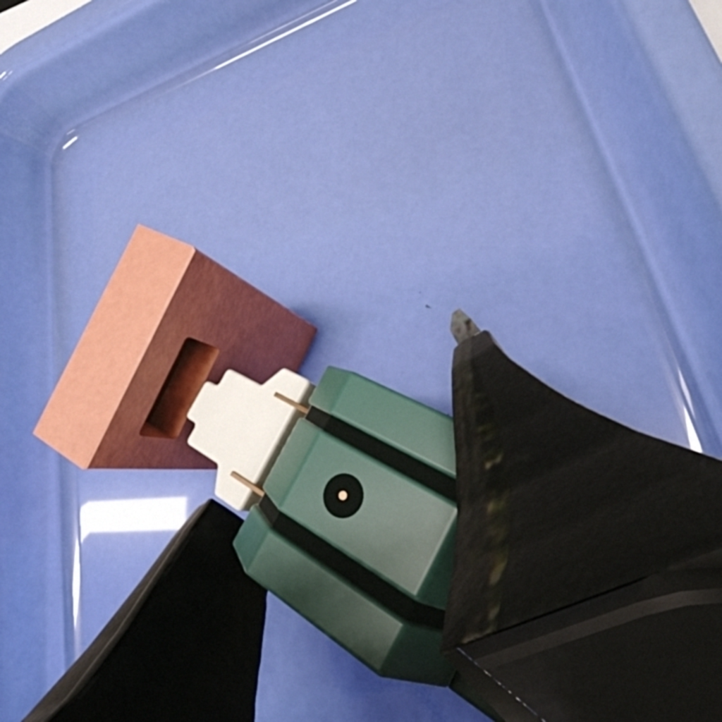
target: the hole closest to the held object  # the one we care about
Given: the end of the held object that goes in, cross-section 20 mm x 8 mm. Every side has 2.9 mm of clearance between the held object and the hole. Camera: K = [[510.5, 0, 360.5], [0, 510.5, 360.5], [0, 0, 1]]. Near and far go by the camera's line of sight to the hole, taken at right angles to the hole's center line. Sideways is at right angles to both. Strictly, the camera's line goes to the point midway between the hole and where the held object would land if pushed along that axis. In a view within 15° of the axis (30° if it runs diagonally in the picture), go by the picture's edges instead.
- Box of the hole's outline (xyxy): [137, 335, 220, 439]
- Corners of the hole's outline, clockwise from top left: (186, 335), (220, 349), (176, 439), (137, 435)
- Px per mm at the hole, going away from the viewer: 2.6
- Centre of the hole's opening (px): (181, 389)
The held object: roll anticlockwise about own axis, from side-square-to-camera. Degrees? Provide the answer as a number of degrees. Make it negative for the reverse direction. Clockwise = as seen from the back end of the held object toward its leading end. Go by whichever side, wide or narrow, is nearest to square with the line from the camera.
6
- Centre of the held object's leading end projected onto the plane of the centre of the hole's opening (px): (187, 392)
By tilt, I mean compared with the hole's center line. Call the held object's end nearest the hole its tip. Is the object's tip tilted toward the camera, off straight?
No.
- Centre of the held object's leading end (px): (205, 401)
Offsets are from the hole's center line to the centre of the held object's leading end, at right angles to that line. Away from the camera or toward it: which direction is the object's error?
Away from the camera.
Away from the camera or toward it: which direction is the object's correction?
Toward the camera.
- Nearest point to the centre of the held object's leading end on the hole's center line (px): (199, 400)
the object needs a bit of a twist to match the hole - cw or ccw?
ccw
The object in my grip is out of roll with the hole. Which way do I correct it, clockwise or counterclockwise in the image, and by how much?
Counterclockwise, by 5°.
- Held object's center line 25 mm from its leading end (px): (280, 446)
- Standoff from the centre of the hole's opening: 6.1 mm
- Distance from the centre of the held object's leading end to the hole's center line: 2.5 mm
